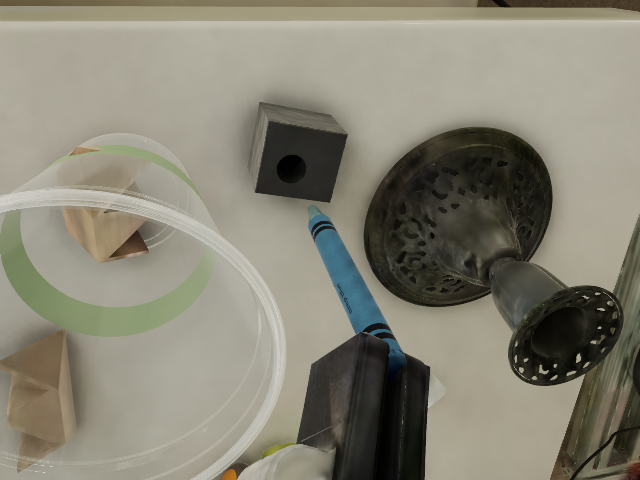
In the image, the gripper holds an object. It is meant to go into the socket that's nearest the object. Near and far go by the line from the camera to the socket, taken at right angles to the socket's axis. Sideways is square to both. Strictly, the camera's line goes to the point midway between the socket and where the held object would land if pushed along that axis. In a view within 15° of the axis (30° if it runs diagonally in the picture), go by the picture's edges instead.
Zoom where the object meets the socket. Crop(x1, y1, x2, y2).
crop(220, 140, 370, 290)
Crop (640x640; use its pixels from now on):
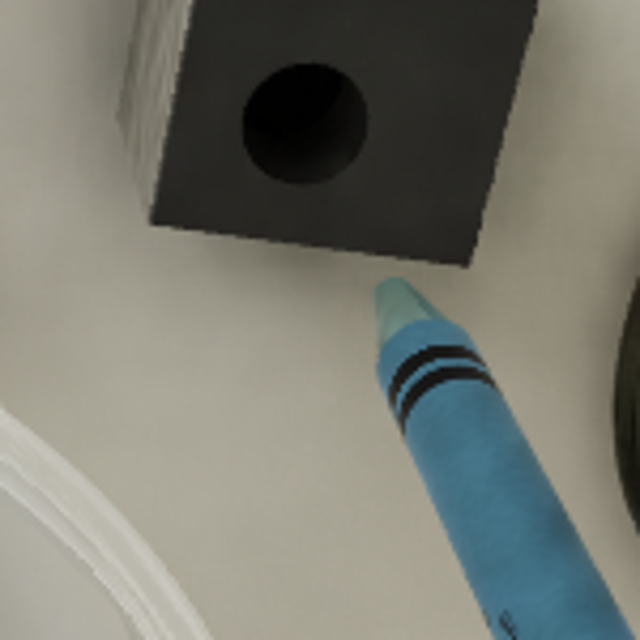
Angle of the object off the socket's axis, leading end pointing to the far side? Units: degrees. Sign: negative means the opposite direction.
-1
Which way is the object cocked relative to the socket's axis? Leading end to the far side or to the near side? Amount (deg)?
near side, 1°
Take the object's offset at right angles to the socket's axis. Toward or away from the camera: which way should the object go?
Toward the camera
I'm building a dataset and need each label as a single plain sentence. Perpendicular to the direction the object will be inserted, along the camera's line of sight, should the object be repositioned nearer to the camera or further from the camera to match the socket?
It should be repositioned nearer to the camera.
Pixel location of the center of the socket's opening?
(305, 125)
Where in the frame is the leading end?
(391, 293)
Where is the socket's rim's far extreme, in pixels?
(331, 178)
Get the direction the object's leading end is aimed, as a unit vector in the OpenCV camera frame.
[-0.22, -0.47, 0.85]
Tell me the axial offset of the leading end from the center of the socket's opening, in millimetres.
22.5 mm
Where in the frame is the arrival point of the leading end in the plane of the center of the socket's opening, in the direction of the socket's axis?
(339, 187)
